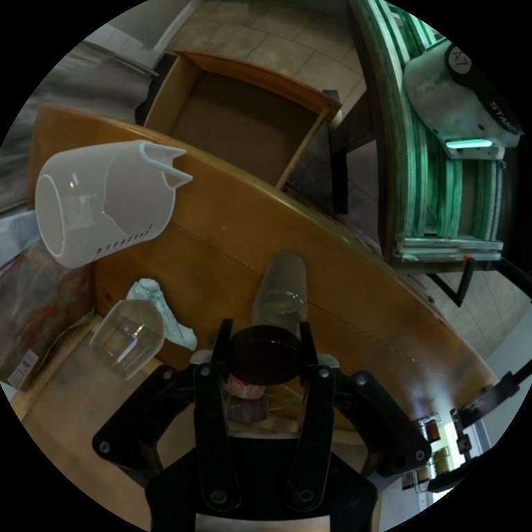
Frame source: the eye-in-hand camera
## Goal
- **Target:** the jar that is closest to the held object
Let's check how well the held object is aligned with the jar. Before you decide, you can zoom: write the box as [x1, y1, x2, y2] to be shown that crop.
[210, 220, 360, 370]
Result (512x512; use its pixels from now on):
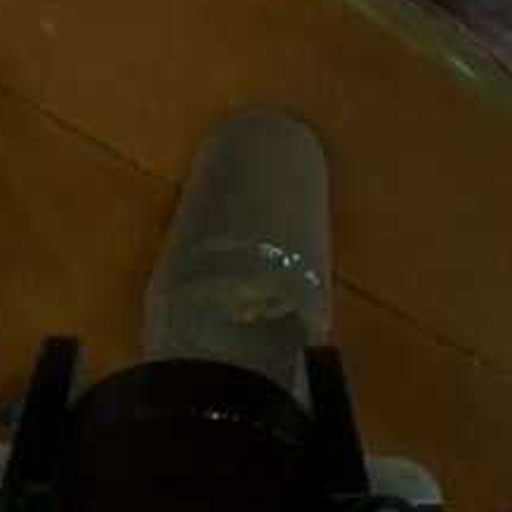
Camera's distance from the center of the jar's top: 14.4 cm
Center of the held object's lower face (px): (187, 448)
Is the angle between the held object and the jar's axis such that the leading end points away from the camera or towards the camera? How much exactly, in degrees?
Away, 1°
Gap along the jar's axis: 29.2 mm
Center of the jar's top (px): (232, 352)
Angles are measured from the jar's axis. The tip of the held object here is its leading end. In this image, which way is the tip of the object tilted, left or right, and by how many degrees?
Left, 8 degrees
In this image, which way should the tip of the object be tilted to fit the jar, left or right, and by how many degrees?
Right, 8 degrees
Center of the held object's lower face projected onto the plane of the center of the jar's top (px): (209, 342)
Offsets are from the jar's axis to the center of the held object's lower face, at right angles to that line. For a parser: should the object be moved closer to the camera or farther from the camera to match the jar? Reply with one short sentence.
It should be moved farther from the camera.
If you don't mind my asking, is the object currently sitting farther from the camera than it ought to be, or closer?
closer
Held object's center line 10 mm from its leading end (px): (186, 493)
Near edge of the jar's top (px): (246, 278)
